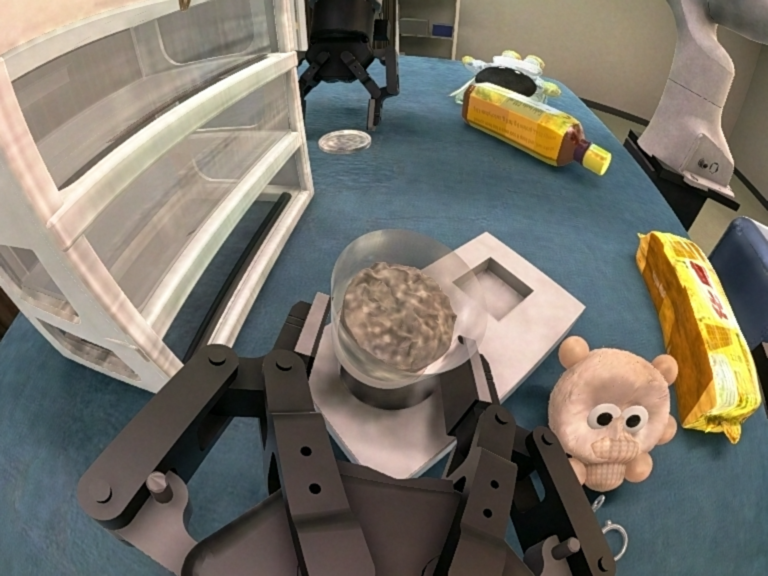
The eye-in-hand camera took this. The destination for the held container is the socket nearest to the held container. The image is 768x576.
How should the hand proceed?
Tilt the held container's tail end 16° left and 8° to the far side, pivoting on its lower end. Shift the held container 4.3 mm right and 3.7 mm to the near side. Then guide it straight in.
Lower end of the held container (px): (383, 338)
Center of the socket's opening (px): (391, 360)
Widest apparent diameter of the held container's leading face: 104 px
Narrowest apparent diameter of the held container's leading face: 91 px
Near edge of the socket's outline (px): (390, 410)
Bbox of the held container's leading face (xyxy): [331, 293, 431, 389]
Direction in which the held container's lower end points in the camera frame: [-0.28, 0.52, 0.80]
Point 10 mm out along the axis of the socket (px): (392, 349)
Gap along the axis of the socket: 12.9 mm
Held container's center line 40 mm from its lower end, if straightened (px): (384, 278)
